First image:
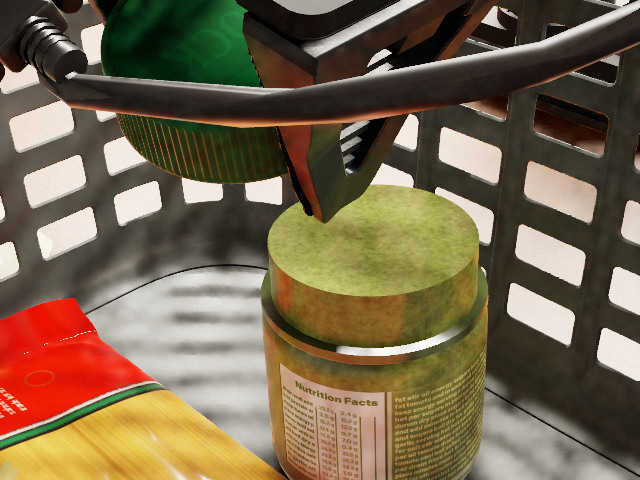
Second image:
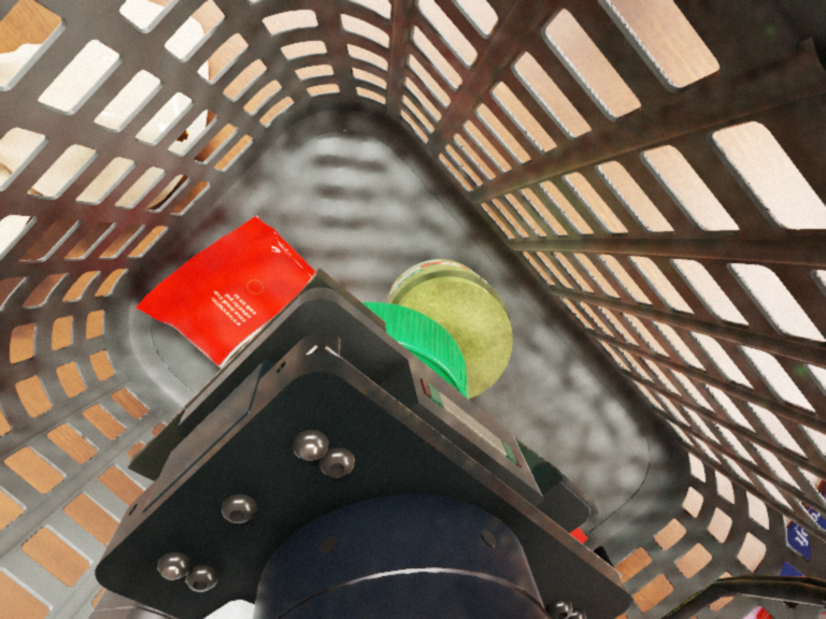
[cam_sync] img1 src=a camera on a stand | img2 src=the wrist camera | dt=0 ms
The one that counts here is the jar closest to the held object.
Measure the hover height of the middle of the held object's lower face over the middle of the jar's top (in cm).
4.72
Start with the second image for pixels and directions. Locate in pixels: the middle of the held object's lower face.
(377, 377)
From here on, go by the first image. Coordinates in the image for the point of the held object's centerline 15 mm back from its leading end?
(235, 42)
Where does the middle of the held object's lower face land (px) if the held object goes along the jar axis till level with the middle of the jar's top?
(256, 238)
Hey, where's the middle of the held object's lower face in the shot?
(243, 85)
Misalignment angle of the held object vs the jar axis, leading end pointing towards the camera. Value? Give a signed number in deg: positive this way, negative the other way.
-21
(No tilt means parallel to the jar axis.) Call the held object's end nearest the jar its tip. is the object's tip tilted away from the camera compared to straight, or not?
yes
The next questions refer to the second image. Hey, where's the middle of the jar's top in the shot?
(450, 343)
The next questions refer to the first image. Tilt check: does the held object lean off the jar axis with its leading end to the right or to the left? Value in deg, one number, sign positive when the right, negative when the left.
3
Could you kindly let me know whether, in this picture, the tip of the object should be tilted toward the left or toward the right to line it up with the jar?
The tip should be tilted toward the left.
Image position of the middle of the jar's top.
(372, 235)
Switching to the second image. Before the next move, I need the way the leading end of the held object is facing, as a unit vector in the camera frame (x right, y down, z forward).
[0.02, -0.54, 0.84]
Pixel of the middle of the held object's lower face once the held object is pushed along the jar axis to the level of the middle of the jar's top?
(381, 343)
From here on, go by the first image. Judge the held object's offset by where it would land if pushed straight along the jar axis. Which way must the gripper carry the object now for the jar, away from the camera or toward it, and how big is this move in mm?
Toward the camera, 1.0 mm.
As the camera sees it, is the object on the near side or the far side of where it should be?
the far side
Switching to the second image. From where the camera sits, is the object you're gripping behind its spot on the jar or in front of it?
In front
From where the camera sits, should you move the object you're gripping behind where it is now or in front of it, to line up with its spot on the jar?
Behind
